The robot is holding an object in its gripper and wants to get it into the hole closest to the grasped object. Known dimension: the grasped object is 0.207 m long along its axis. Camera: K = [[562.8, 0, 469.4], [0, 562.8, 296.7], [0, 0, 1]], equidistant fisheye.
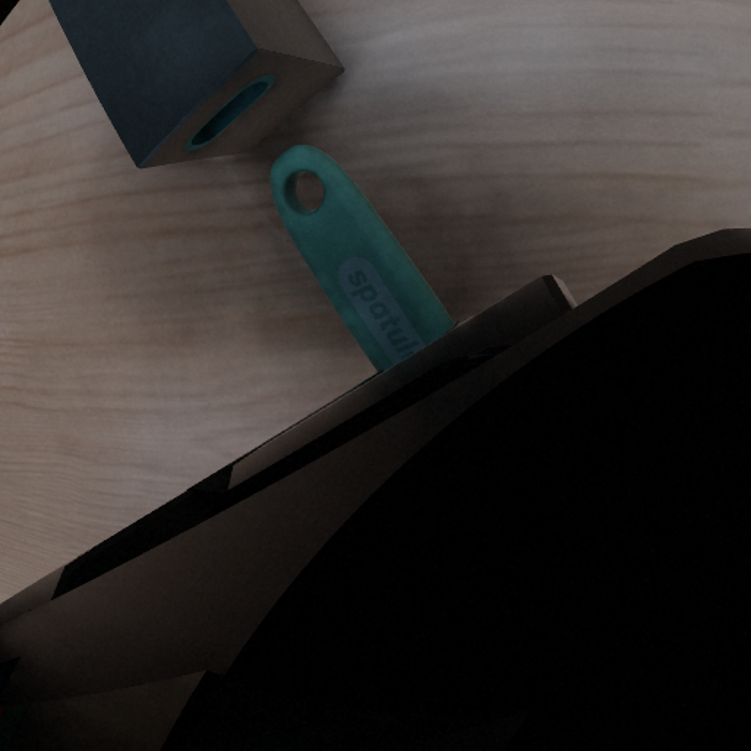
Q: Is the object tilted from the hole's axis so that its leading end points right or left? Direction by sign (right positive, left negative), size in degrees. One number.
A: 1
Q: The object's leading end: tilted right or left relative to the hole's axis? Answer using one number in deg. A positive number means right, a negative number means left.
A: 1
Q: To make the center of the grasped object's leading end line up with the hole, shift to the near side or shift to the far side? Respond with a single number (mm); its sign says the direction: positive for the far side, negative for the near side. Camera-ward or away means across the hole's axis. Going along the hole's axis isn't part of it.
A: -4.2
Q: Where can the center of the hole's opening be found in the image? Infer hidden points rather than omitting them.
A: [228, 114]
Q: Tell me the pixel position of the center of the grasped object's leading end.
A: [284, 152]
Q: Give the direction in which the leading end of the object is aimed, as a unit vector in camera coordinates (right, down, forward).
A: [-0.54, -0.82, -0.18]
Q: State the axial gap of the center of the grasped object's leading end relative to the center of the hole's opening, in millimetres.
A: 10.7
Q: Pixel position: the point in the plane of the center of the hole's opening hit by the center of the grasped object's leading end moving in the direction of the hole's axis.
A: [254, 105]
